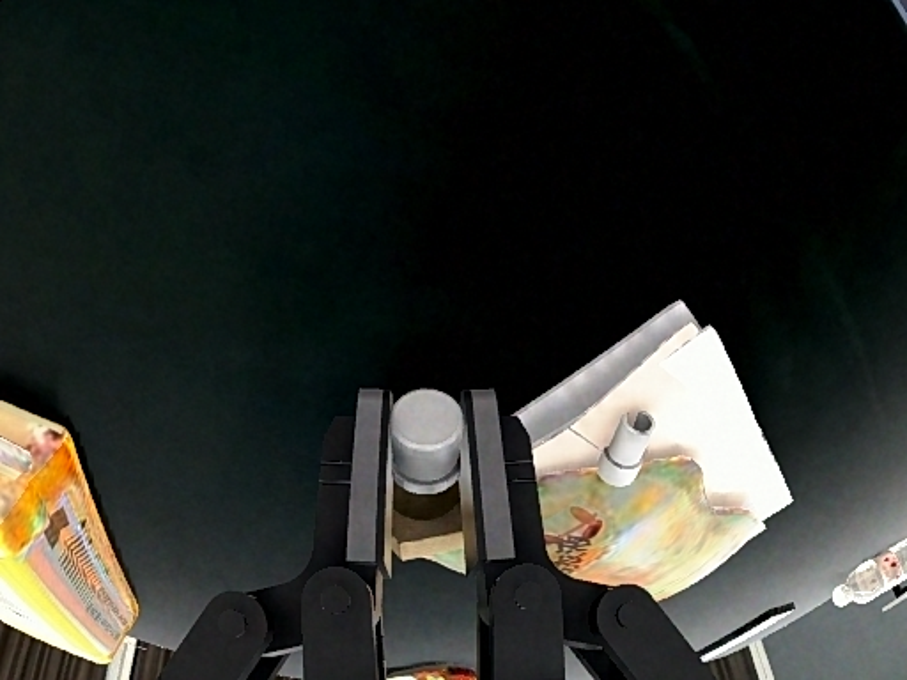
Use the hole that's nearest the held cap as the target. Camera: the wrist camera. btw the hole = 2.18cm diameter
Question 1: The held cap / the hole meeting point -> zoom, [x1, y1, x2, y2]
[300, 380, 480, 560]
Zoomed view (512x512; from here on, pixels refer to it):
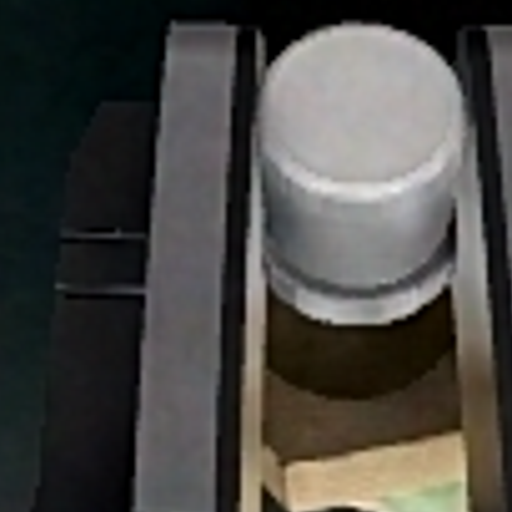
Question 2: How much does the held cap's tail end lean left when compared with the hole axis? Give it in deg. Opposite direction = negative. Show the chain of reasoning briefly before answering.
Leading end at x=356, y=226
10 mm back along its center line: x=358, y=166
If it were straight, that would be at x=359, y=178
The difference has a component of 1.8 px left
At about 13.0 px/mm, that's 1.8 / 13.0 = 0.1 mm
Its tail end leans asin(0.1 / 10) = 1° that way, so its leading end points right
Final answer: 1
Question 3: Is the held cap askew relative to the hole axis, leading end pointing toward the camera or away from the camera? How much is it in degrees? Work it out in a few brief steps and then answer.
If it were straight, the held cap would be seen about 22° from end-on
It's seen about 27° from end-on
Its tail end leans 27 - 22 = 5° away from the camera, so its leading end points toward the camera
Final answer: Toward, 5 deg
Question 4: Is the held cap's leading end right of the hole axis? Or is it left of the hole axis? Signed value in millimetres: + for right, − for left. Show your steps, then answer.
Leading end at x=356, y=226, hole at x=349, y=286
Gap along the axis ≈ 14.2 mm
Pushed straight in, it lands at x=352, y=282
Its miss has a component of 3.0 px right
Scale that way ≈ 10.77 px/mm
Offset = 3.0 / 10.77 = 0.3 mm
Final answer: 0.3
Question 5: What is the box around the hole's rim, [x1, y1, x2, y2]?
[231, 178, 467, 399]
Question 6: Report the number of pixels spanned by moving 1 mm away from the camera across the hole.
10.1
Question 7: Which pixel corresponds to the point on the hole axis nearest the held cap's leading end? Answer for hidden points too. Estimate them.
x=352, y=230
